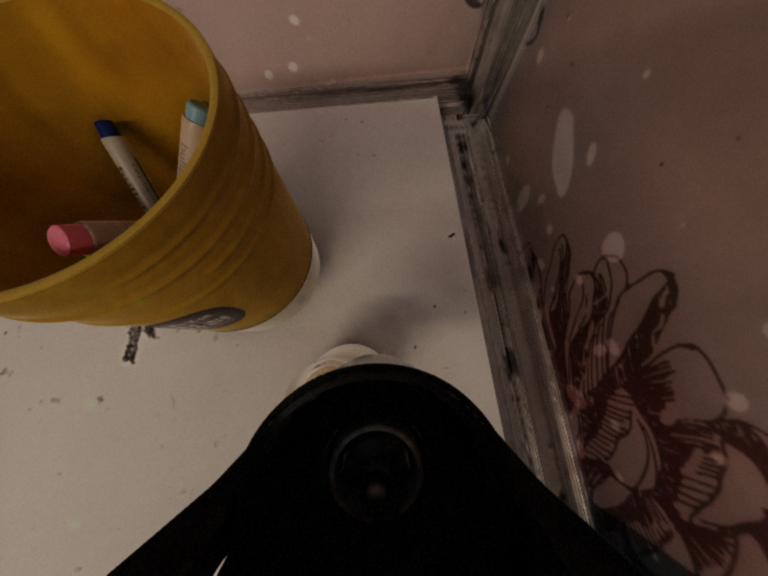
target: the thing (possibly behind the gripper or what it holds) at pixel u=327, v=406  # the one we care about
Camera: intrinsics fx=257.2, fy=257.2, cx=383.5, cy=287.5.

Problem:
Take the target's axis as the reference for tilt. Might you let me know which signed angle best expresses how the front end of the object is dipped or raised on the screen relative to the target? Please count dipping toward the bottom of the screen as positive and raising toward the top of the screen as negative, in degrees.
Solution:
-11.1°

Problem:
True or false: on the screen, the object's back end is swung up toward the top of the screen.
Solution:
False

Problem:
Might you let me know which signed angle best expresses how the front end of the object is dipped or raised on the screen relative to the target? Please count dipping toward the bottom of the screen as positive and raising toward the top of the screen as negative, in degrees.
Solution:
-11.1°

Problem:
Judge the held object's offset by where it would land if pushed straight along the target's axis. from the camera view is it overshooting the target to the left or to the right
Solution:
to the right

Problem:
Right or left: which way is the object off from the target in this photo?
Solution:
It's off to the right.

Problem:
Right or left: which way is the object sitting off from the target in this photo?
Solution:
right

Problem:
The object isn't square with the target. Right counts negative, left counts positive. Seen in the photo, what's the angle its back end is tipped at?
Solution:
-2.2°

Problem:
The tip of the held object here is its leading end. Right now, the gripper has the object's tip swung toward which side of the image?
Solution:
Left
